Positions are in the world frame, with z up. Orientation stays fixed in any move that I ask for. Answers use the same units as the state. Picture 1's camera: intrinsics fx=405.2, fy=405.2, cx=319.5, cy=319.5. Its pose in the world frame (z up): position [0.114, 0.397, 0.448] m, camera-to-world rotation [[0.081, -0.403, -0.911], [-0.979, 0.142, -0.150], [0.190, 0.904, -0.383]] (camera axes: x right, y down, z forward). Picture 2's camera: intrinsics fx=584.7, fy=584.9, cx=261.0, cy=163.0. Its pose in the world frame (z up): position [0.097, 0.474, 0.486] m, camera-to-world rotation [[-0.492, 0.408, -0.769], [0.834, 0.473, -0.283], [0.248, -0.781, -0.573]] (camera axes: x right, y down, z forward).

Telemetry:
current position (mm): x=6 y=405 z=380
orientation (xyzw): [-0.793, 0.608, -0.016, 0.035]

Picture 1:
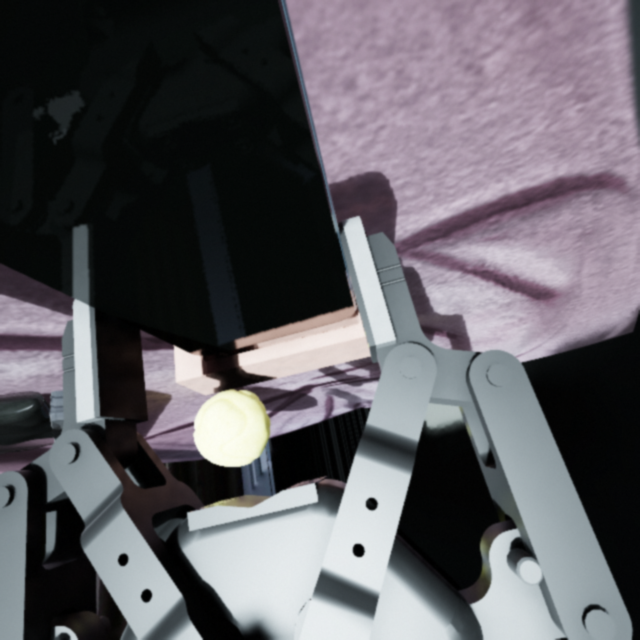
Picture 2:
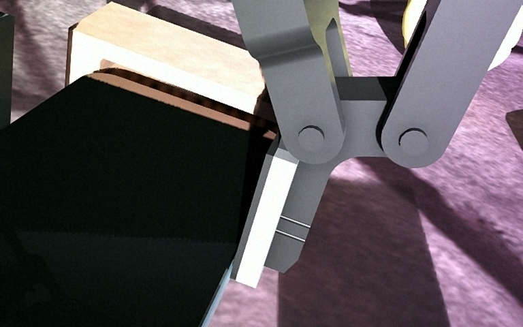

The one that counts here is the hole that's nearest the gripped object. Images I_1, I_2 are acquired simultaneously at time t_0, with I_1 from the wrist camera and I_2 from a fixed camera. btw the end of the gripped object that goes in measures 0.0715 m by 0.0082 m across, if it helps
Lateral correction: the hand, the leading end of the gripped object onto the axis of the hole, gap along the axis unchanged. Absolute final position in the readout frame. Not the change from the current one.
x=6 y=405 z=380
